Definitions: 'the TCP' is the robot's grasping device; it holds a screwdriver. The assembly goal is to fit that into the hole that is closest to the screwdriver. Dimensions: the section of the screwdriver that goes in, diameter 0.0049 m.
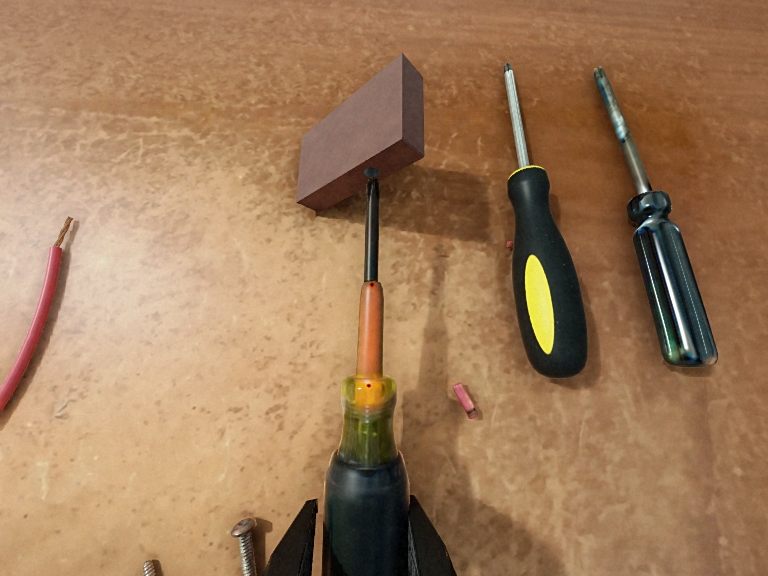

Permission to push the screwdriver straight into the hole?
No. Swing the screwdriver's tail end 6° toward the viewer, pivoting on its leading end. Move the screwdriver 0.6 mm to the left and 2.2 mm away from the viewer. Then guide it straight in.
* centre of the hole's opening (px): [371, 172]
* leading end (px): [373, 178]
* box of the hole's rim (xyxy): [364, 167, 379, 177]
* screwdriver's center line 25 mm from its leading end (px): [371, 246]
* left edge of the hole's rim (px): [364, 172]
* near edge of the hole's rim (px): [371, 167]
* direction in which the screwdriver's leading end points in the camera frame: [0.02, -0.99, 0.15]
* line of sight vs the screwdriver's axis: 62°
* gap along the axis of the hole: 4.0 mm
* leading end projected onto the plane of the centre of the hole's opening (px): [373, 168]
